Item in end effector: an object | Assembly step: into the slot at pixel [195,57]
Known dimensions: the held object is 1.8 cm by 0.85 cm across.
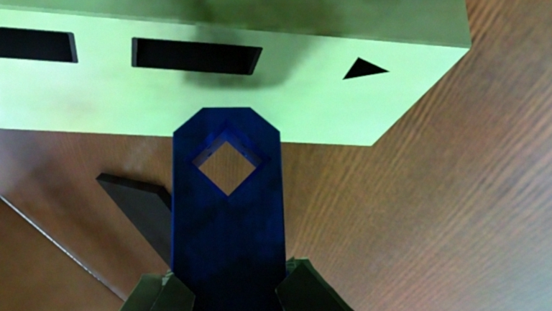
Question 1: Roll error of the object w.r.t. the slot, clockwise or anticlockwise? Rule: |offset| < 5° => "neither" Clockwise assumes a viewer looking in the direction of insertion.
anticlockwise

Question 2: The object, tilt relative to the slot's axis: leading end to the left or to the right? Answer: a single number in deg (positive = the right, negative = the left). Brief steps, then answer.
Leading end at x=226, y=115
30 mm back along its center line: x=229, y=288
If it were straight, that would be at x=227, y=288
The difference has a component of 1.8 px to the right
At about 6.24 px/mm, that's 1.8 / 6.24 = 0.3 mm
Its tail end leans asin(0.3 / 30) = 1° that way, so its leading end points to the left
Answer: -1

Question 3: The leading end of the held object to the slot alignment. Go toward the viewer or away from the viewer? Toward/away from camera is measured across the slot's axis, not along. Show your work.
Leading end at x=226, y=115, slot at x=195, y=57
Gap along the axis ≈ 5.5 mm
Pushed straight in, it lands at x=226, y=87
Its miss has a component of 29.2 px away from the viewer
Scale that way ≈ 2.68 px/mm
Offset = 29.2 / 2.68 = 10.9 mm
Answer: toward

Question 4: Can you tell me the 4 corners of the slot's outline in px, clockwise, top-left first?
x=136, y=38, x=257, y=48, x=247, y=74, x=136, y=66

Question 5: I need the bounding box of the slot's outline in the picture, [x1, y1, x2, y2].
[136, 38, 257, 74]

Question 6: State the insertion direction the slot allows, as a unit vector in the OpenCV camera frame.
[-0.03, -0.94, 0.33]
